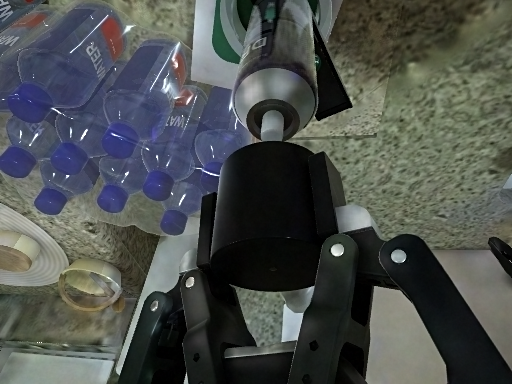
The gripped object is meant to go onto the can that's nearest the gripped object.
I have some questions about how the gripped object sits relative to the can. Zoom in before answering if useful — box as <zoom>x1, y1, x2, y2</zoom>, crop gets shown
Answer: <zoom>210, 110, 360, 260</zoom>
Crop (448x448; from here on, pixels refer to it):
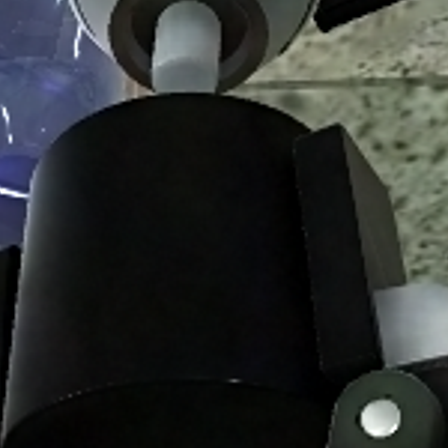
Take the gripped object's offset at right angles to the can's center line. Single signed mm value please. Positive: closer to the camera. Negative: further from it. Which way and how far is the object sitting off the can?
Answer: -4.6
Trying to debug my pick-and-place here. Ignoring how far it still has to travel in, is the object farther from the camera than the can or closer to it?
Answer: Farther
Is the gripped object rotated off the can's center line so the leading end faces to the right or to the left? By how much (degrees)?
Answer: left, 3 degrees
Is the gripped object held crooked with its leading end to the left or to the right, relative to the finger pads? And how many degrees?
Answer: 0 degrees
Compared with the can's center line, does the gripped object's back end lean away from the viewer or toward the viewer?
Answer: away
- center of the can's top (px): (183, 84)
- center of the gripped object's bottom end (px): (186, 205)
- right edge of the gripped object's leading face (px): (343, 209)
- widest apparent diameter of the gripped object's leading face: 316 px
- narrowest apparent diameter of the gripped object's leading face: 201 px
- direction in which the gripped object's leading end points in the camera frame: [0.02, -0.80, 0.60]
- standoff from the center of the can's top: 25.3 mm
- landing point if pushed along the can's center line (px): (193, 105)
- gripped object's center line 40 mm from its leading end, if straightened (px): (172, 414)
